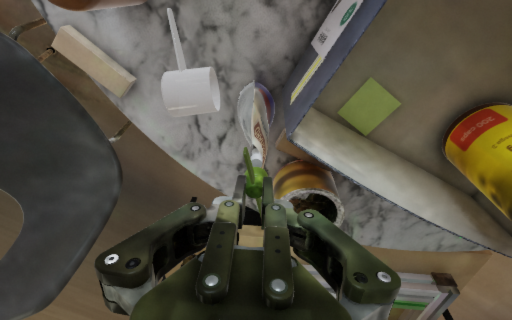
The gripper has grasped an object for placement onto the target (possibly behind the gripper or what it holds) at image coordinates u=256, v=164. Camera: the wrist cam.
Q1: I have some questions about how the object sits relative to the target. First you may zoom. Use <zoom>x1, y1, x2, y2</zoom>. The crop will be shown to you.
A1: <zoom>210, 110, 310, 210</zoom>
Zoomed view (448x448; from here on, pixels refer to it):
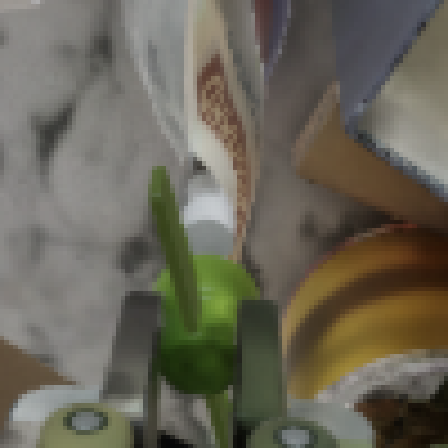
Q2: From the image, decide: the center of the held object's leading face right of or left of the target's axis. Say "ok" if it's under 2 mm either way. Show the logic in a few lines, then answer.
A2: Leading end at (206, 289), target at (206, 242)
Gap along the axis ≈ 7.5 mm
Pushed straight on, it lands at (208, 263)
Its miss has a component of 2.8 px right
Scale that way ≈ 5.71 px/mm
Offset = 2.8 / 5.71 = 0.5 mm
Answer: ok
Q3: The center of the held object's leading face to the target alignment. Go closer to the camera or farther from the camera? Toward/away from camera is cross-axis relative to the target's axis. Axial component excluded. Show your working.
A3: Leading end at (206, 289), target at (206, 242)
Gap along the axis ≈ 7.5 mm
Pushed straight on, it lands at (208, 263)
Its miss has a component of 21.2 px farther from the camera
Scale that way ≈ 4.69 px/mm
Offset = 21.2 / 4.69 = 4.5 mm
Answer: Closer
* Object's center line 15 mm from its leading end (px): (202, 347)
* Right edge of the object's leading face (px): (256, 292)
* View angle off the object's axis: 38 deg
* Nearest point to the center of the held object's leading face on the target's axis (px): (205, 267)
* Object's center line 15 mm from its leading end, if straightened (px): (202, 344)
